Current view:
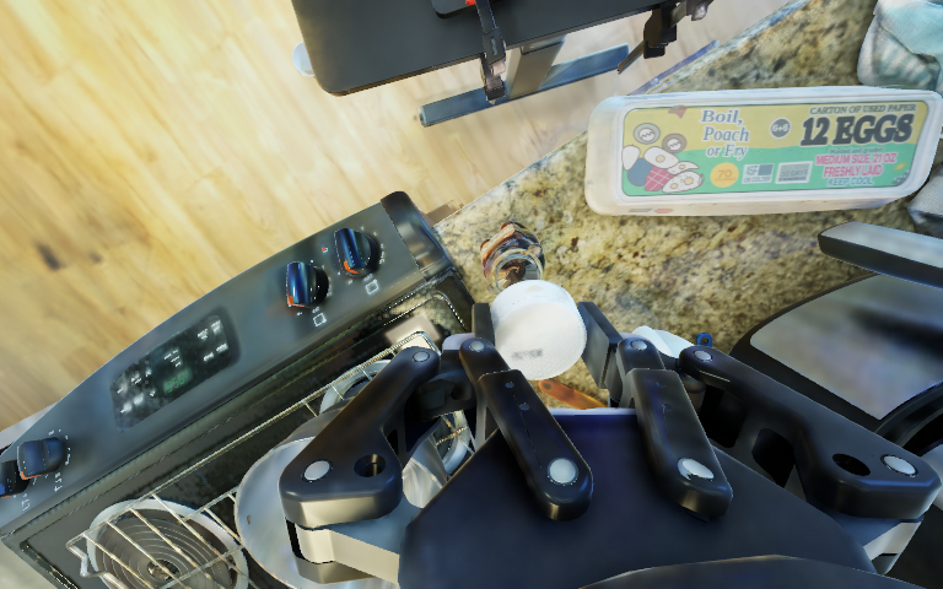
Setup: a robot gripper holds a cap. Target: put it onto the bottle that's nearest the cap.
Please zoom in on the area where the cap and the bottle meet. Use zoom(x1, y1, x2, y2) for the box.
zoom(430, 190, 610, 370)
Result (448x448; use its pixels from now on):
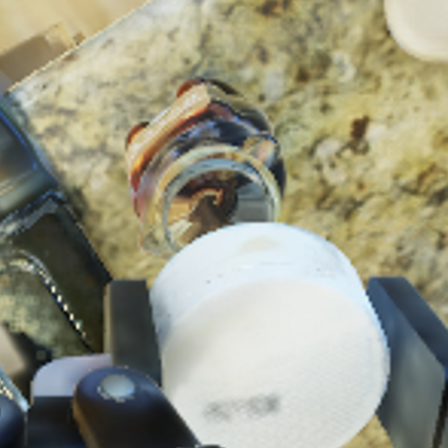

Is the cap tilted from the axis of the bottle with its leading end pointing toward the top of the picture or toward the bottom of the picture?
up

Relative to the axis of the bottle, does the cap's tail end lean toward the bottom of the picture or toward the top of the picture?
down

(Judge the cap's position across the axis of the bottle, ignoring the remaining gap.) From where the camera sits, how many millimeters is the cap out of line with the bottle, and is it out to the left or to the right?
4.0 mm, to the left
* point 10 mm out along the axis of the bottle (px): [223, 229]
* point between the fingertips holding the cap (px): [253, 319]
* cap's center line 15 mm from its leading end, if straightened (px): [263, 352]

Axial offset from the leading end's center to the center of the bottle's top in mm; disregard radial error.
Unclear at this size: roughly 95 to 124 mm. A closer look would settle it.
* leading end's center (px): [253, 321]
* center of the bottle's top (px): [220, 221]

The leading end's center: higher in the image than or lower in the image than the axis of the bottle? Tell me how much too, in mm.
higher, 9.0 mm

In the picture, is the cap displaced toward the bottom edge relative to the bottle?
No
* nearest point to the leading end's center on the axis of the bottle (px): [272, 367]
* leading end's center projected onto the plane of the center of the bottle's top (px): [207, 191]
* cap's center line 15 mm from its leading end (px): [267, 367]
